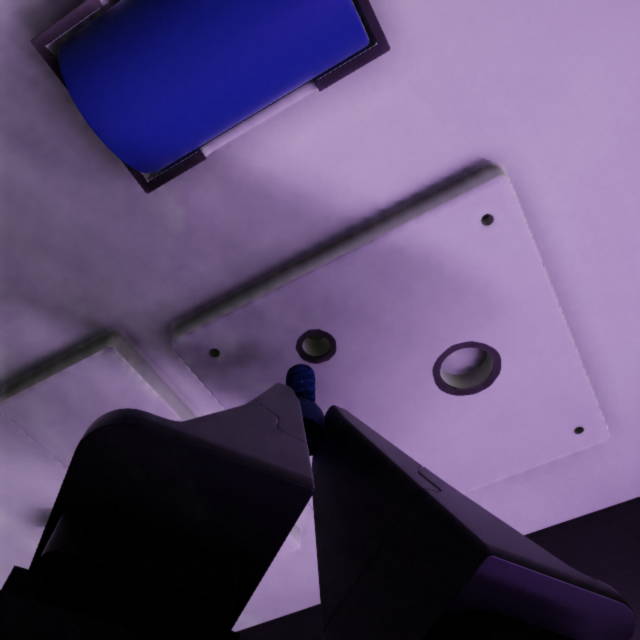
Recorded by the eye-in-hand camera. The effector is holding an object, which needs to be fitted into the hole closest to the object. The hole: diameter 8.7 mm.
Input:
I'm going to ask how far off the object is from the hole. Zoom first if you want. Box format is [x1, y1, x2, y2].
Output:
[240, 290, 350, 400]
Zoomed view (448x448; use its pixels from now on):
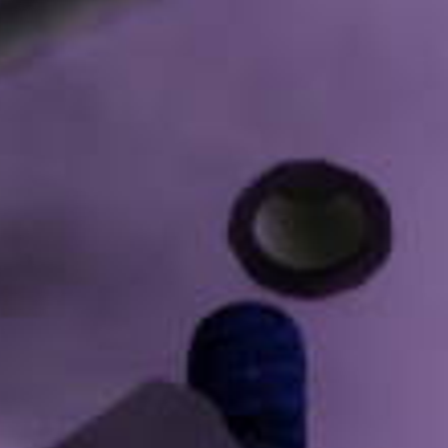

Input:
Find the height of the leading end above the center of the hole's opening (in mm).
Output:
15.3

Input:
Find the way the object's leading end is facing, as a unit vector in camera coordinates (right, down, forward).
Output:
[-0.01, -0.45, 0.89]

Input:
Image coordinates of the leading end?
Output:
(247, 351)

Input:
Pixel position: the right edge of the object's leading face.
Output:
(306, 351)

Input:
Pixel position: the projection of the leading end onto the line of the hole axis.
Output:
(313, 357)

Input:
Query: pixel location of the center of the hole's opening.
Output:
(311, 231)

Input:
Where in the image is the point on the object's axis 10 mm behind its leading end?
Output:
(244, 431)

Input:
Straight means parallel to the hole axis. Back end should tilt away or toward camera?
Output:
away

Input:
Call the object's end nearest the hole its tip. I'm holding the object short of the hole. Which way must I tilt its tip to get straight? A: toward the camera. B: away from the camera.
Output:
A

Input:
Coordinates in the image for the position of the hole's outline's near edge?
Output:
(311, 183)

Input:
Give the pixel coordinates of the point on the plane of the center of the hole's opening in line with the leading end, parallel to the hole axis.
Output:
(250, 224)
